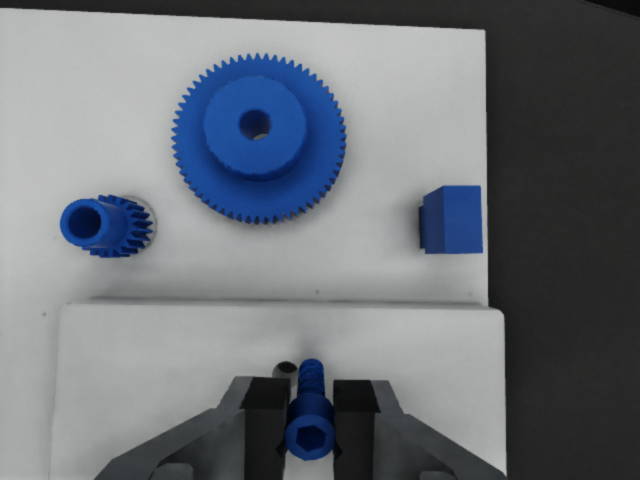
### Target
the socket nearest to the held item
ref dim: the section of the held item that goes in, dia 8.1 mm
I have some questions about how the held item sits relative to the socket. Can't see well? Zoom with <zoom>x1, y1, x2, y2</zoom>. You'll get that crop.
<zoom>240, 330, 360, 450</zoom>
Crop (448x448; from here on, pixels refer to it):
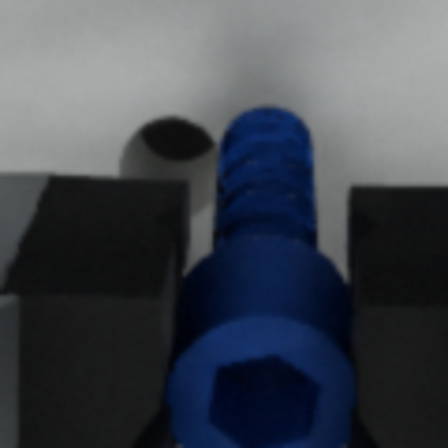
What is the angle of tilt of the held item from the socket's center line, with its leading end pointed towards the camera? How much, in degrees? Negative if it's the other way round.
13
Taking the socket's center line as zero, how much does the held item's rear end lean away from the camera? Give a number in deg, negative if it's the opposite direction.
13
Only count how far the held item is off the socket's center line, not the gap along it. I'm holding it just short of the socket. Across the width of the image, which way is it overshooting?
To the right.
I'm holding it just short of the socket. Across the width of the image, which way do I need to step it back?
To the left.
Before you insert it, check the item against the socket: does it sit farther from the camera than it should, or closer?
Closer
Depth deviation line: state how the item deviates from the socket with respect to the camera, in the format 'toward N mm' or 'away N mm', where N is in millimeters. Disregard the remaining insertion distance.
toward 3.7 mm
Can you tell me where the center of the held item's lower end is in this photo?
(266, 145)
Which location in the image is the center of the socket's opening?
(170, 169)
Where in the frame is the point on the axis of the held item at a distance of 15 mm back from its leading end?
(264, 261)
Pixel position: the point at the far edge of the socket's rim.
(165, 221)
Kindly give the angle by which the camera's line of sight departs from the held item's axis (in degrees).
32
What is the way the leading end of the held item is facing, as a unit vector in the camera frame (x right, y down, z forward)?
[-0.02, -0.17, 0.99]
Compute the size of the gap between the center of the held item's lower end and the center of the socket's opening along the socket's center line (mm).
2.5
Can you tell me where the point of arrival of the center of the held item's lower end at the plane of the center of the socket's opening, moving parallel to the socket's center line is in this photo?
(265, 135)
